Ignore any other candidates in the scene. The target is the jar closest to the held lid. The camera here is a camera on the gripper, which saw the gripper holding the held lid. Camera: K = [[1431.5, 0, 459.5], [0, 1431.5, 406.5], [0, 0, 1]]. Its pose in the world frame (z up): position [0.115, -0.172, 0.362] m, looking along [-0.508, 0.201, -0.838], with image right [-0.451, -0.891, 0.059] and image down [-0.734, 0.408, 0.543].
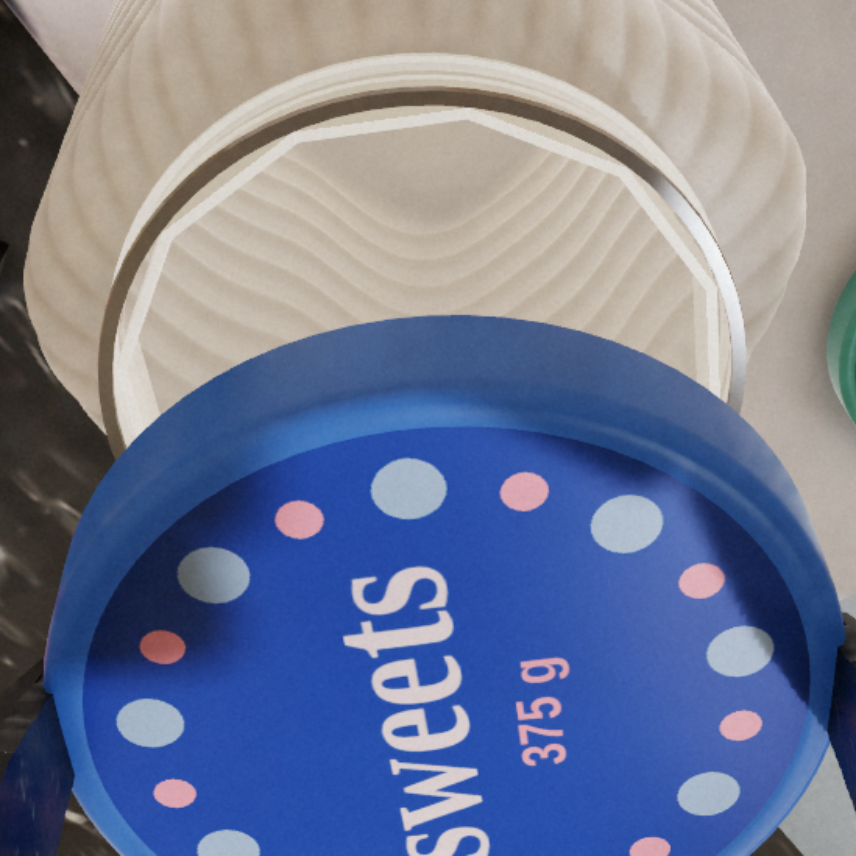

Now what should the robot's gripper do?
Move the held lid 12 mm toward the camera. Then guide it straight on.
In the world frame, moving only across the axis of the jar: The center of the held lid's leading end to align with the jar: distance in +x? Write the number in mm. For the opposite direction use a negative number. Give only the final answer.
11
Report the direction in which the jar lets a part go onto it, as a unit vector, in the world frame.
[0.00, 0.00, -1.00]
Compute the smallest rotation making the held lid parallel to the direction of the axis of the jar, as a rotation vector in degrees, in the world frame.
[1, 0, 0]
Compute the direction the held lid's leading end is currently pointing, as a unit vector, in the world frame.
[0.00, -0.02, -1.00]
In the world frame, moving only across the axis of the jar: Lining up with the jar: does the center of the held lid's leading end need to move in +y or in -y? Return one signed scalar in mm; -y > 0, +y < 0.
5
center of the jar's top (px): (426, 399)
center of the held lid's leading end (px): (445, 643)
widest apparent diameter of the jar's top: 652 px
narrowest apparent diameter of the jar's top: 549 px
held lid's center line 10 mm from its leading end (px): (449, 705)
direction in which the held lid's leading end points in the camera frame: [-0.05, -0.55, 0.83]
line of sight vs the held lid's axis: 42.9°
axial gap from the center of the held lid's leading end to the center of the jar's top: 35 mm
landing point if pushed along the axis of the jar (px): (432, 470)
